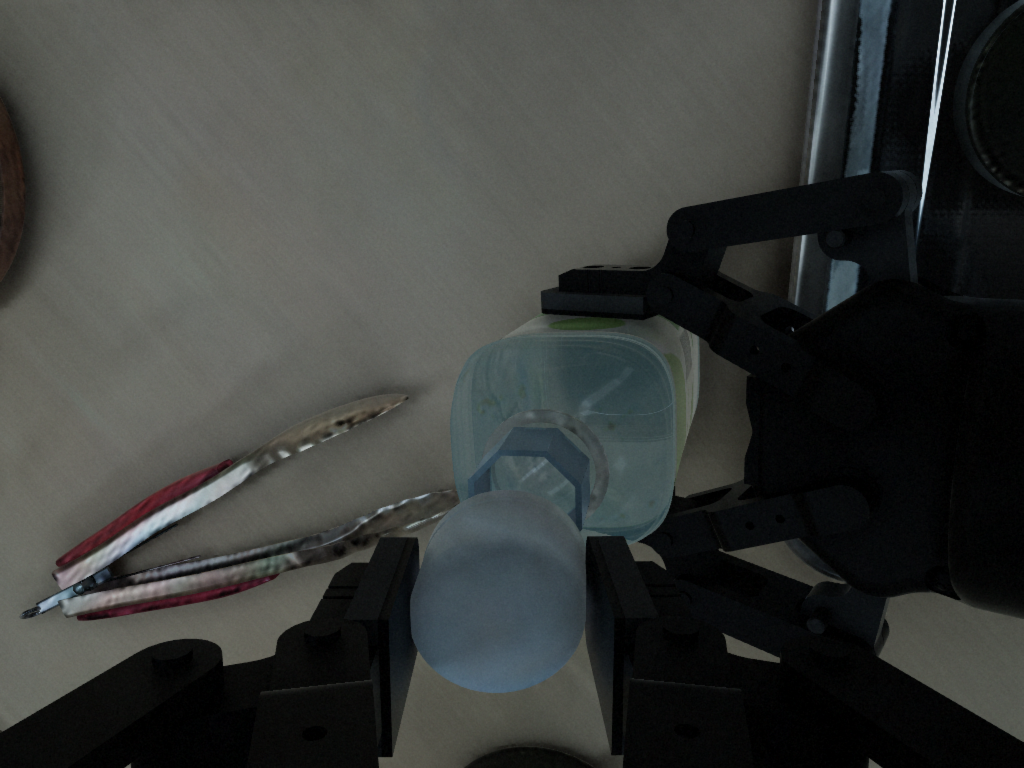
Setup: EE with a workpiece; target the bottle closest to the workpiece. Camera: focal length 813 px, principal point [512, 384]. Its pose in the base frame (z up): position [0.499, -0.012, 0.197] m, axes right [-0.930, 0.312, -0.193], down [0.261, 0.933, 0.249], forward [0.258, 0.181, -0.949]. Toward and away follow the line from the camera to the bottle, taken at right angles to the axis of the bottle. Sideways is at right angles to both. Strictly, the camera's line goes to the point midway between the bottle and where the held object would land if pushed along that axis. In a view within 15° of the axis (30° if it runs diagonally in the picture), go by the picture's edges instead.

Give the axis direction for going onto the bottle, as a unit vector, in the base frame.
[0.00, 0.00, -1.00]

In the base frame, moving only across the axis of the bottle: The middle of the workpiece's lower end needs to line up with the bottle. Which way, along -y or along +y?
-y

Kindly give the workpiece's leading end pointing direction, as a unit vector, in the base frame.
[0.18, -0.11, -0.98]

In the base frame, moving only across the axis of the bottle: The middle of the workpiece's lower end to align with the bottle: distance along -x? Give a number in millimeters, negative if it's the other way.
0.9

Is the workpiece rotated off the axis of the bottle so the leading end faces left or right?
left

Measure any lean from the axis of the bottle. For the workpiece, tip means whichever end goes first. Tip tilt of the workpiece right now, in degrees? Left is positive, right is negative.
+12°

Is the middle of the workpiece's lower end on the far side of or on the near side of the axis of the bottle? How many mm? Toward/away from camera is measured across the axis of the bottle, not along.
3.0 mm to the far side

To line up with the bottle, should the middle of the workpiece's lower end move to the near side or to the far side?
near side

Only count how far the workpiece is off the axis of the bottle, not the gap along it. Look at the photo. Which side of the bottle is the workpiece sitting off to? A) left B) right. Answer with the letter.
B

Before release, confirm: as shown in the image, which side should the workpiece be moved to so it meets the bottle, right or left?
Left
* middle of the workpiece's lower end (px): [506, 562]
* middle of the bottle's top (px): [525, 504]
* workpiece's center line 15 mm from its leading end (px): [506, 604]
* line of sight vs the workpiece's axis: 30°
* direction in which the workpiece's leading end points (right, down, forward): [-0.01, -0.30, 0.96]

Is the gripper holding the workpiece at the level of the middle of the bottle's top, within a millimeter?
no
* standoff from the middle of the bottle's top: 21.8 mm
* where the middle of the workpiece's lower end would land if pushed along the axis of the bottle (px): [525, 518]
